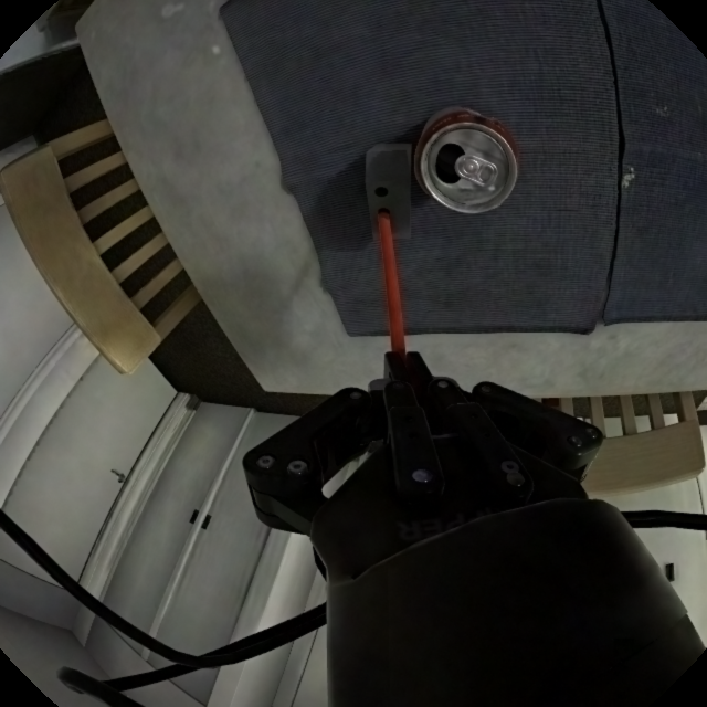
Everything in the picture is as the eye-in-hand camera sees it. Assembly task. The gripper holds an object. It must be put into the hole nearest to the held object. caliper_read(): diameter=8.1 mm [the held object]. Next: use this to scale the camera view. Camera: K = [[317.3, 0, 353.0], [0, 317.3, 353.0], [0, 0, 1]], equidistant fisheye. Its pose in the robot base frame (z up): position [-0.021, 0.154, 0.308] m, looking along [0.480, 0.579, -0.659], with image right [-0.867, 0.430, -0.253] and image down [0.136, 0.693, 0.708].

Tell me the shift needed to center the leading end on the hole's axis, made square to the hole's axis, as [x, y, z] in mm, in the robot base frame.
[1.7, 3.7, -1.7]
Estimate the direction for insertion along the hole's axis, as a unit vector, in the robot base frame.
[0.00, -0.42, -0.91]
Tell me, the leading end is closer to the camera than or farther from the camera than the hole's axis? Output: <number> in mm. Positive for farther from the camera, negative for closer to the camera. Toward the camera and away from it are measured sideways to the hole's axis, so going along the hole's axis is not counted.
-4.4
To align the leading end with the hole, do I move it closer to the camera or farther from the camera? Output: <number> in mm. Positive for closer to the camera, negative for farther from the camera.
-4.4
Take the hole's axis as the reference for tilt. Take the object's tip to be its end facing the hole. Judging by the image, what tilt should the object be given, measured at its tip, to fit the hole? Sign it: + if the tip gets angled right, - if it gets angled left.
5°
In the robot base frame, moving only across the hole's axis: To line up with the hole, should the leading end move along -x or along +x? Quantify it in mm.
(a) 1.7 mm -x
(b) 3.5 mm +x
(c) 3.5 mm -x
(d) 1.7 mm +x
d
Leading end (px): (383,215)
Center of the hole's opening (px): (383,212)
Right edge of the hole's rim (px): (389,212)
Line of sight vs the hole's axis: 44°
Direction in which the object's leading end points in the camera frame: [-0.03, -0.93, 0.37]
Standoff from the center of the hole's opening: 7.9 mm
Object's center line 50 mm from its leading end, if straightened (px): (383,267)
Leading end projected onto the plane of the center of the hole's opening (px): (383,208)
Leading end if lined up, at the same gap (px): (383,219)
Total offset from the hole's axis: 4.4 mm
